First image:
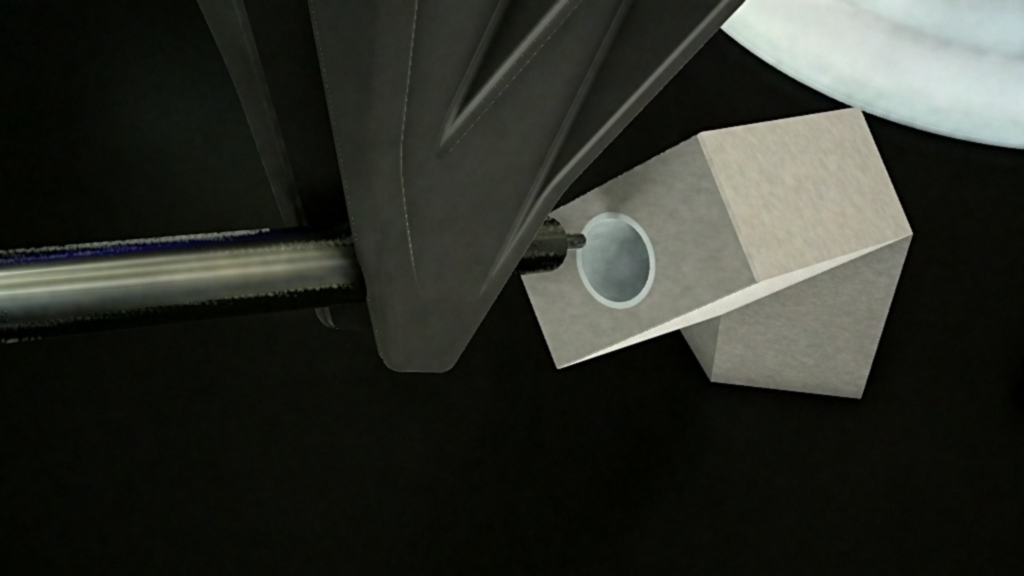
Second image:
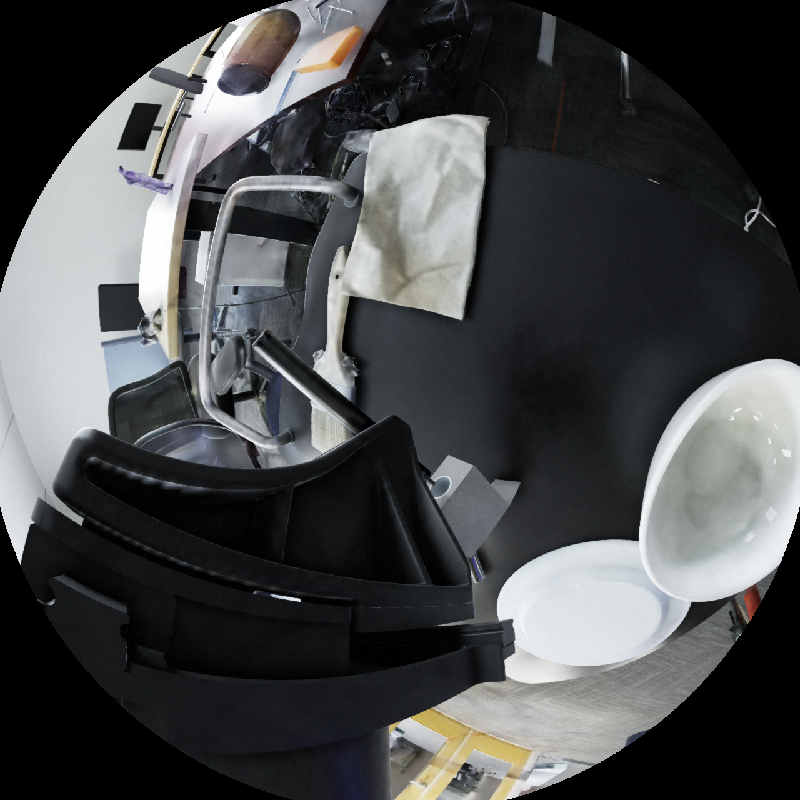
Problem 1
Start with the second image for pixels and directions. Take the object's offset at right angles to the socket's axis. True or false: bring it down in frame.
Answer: False

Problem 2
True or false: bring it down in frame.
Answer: False

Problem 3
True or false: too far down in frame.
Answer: True

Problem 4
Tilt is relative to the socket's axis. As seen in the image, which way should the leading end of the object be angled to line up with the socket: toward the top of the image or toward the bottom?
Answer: bottom

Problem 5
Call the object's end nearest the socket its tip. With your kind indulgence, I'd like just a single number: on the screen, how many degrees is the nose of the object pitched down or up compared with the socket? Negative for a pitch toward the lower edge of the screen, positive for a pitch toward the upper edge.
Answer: +3°

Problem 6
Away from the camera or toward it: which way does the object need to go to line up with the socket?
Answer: away

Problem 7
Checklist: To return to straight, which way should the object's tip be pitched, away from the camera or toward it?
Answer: The tip should be pitched 4° toward the camera.

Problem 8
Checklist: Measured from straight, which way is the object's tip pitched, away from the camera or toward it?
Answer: The tip is pitched 4° away from the camera.
